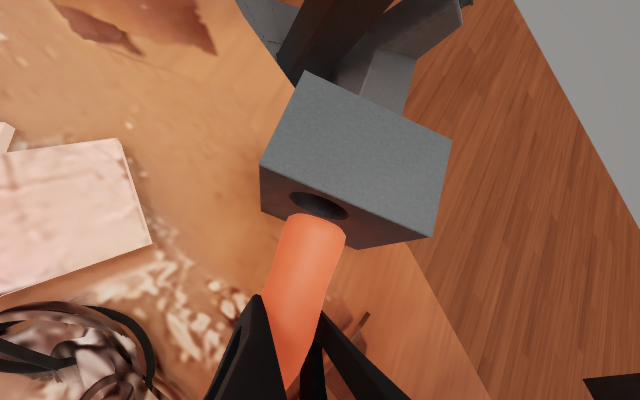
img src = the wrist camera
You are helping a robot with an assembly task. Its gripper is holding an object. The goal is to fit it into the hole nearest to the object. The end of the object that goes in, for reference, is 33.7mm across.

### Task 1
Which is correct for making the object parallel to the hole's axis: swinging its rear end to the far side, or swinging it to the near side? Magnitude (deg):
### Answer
0°
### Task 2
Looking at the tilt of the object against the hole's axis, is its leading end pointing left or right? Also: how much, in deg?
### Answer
Left, 1°
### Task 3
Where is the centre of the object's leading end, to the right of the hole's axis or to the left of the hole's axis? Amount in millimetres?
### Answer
Right, 3.0 mm
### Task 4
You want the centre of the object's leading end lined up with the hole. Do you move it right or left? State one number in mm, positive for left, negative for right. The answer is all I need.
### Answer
3.0
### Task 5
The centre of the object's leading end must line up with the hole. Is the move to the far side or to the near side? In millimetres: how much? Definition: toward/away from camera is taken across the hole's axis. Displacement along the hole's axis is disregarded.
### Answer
Near side, 1.6 mm
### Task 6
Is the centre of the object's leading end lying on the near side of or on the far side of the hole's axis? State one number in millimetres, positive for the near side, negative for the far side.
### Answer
-1.6
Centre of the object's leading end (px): (318, 223)
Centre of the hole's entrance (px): (318, 206)
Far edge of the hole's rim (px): (315, 214)
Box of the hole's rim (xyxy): [288, 191, 348, 220]
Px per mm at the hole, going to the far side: 0.5
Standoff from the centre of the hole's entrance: 8.7 mm
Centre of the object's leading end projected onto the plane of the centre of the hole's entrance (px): (323, 209)
